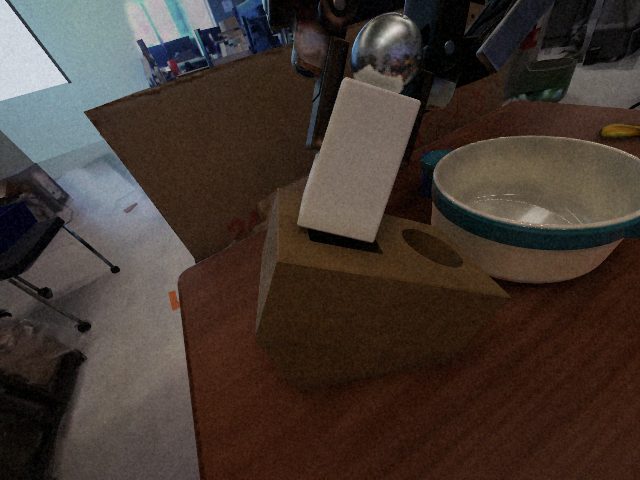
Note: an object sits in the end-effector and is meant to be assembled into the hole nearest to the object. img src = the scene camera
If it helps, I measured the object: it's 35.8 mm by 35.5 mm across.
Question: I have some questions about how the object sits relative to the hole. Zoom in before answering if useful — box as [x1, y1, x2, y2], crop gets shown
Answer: [220, 0, 550, 330]
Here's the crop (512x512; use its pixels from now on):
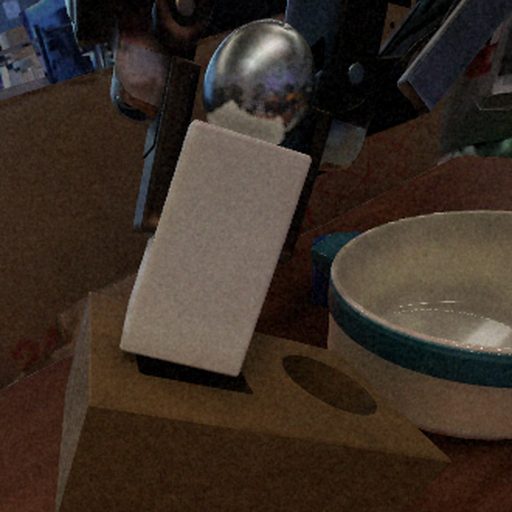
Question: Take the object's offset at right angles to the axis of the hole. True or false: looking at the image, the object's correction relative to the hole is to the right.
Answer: True
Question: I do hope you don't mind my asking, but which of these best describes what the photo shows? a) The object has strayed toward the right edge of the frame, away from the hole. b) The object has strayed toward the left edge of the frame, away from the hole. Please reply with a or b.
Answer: b
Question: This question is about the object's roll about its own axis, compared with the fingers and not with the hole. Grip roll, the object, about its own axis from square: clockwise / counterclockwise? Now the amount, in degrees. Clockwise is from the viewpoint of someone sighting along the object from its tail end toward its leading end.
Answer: 8° clockwise
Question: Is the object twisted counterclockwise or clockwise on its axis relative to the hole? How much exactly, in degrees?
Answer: 9° clockwise
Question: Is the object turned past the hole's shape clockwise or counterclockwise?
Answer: clockwise
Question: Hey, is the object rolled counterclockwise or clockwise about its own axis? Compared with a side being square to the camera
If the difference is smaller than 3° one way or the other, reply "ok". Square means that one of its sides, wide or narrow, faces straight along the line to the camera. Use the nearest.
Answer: Counterclockwise
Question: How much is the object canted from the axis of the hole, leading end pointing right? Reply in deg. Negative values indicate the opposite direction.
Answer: 3
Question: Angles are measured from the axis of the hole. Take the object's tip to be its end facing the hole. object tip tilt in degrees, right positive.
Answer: 3
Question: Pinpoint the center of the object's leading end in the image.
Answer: (176, 339)
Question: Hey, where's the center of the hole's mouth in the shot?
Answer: (186, 352)
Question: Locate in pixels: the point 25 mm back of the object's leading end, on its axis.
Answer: (201, 264)
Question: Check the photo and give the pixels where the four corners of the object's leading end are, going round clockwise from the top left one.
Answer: (127, 306), (220, 330), (238, 379), (118, 351)
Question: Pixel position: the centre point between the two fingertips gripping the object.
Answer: (206, 248)
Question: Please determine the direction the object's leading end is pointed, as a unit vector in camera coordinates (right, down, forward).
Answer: [-0.26, 0.84, 0.48]
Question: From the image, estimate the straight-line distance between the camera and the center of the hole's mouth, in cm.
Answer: 12.5 cm
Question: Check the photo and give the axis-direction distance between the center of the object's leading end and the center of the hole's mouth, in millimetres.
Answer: 3.3
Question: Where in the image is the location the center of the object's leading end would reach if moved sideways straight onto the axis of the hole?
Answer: (190, 343)
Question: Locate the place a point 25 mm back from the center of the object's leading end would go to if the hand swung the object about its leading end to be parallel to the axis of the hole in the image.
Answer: (205, 266)
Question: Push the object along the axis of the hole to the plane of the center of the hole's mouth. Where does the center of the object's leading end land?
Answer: (173, 347)
